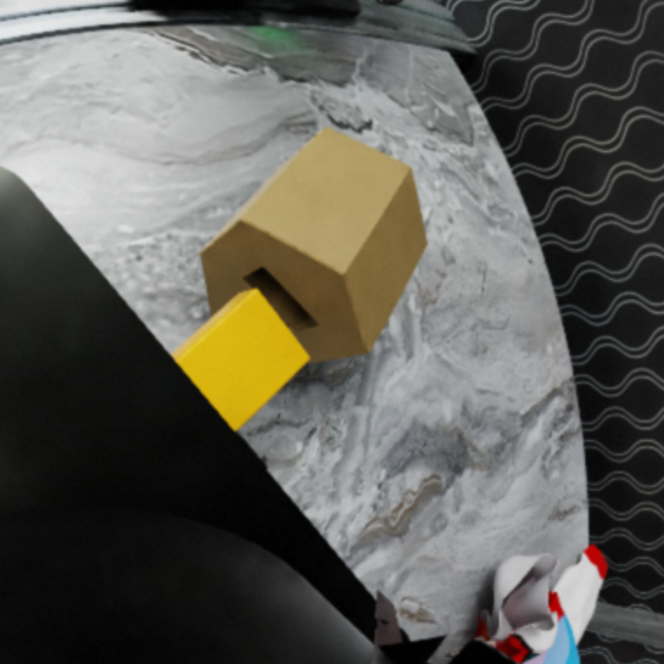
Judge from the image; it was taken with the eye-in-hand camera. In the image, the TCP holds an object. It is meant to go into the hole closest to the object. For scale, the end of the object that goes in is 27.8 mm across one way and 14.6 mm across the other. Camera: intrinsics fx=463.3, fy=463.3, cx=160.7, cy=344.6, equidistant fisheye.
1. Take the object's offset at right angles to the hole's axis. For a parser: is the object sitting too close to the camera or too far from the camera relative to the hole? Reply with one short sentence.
It is too close to the camera.
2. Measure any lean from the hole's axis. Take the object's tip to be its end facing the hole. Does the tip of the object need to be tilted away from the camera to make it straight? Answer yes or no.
yes
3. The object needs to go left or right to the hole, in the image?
Left
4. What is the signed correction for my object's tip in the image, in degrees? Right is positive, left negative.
-9°
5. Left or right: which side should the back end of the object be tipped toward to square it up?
Right
